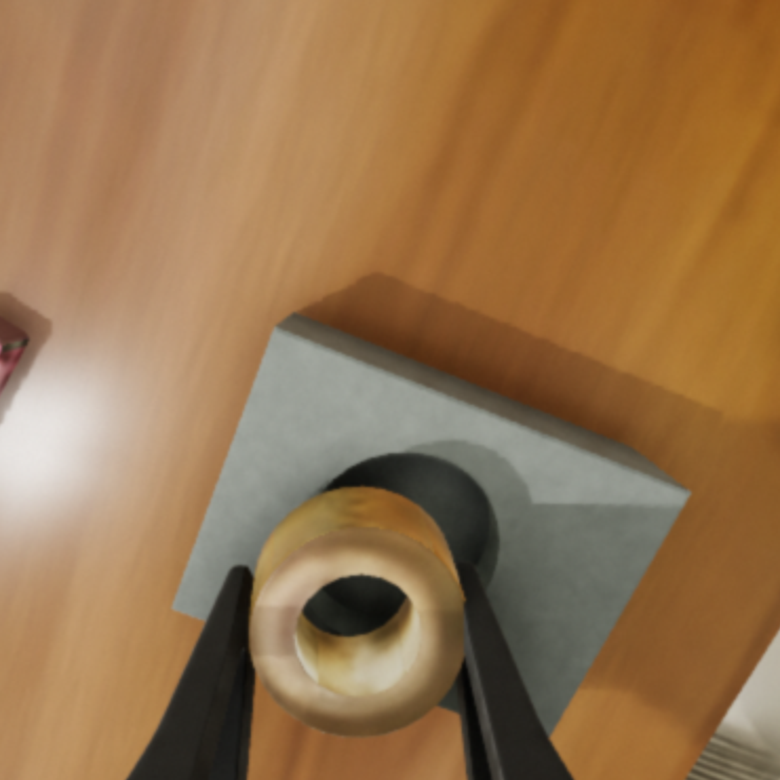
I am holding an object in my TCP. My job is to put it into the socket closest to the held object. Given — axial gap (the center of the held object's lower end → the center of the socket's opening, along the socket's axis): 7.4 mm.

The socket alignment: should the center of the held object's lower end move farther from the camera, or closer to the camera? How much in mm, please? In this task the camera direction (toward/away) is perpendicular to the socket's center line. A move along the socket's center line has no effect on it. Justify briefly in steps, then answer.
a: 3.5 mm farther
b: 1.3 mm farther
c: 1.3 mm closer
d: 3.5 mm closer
Leading end at (351, 584), socket at (396, 553)
Gap along the axis ≈ 7.4 mm
Pushed straight in, it lands at (352, 566)
Its miss has a component of 13.7 px farther from the camera
Scale that way ≈ 3.96 px/mm
Offset = 13.7 / 3.96 = 3.5 mm
So: d
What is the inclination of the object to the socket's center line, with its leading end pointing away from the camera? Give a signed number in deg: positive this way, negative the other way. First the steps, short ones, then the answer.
If it were straight, the object would be seen about 32° from end-on
It's seen about 33° from end-on
Its rear end leans 33 - 32 = 1° farther from the camera, so its leading end points closer to the camera
So: -1
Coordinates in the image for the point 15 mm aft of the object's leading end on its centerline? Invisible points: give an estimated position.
(349, 629)
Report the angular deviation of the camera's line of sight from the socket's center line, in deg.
29°
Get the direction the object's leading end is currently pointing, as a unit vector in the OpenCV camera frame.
[0.02, -0.23, 0.97]
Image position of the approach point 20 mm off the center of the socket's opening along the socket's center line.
(400, 605)
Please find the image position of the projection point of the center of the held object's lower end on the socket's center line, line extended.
(397, 570)
